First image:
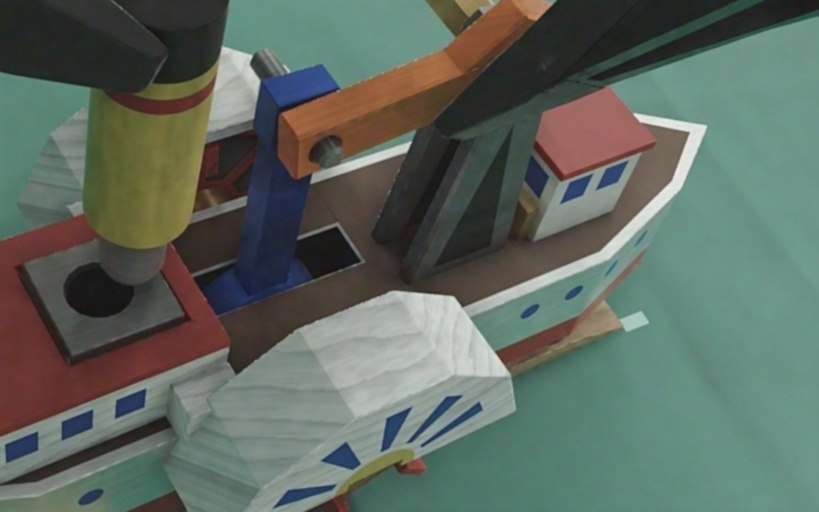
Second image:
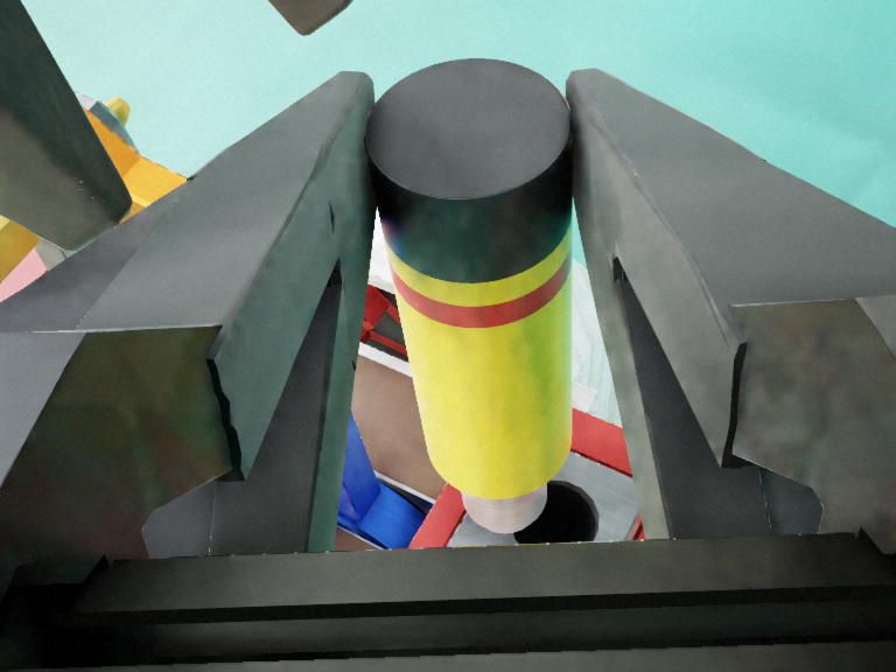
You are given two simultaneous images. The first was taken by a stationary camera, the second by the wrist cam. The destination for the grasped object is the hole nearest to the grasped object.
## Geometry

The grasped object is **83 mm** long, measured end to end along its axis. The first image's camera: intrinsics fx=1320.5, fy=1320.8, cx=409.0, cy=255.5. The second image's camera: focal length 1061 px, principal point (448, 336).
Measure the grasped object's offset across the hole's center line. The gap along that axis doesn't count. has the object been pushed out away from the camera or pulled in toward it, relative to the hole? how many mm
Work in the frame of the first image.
pushed out away from the camera, 5.4 mm
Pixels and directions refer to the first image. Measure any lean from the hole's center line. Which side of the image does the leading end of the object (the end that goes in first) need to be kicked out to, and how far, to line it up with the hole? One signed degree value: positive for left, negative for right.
-2°
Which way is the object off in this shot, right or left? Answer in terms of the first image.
It's off to the right.
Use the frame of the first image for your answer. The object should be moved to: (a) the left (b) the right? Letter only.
a
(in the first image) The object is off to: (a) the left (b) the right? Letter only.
b
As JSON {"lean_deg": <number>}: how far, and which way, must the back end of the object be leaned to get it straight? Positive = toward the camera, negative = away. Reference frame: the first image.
{"lean_deg": -2}
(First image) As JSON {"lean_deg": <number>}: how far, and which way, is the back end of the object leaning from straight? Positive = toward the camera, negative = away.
{"lean_deg": 2}
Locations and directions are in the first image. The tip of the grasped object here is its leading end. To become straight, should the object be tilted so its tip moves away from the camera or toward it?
It should be tilted so its tip moves toward the camera.
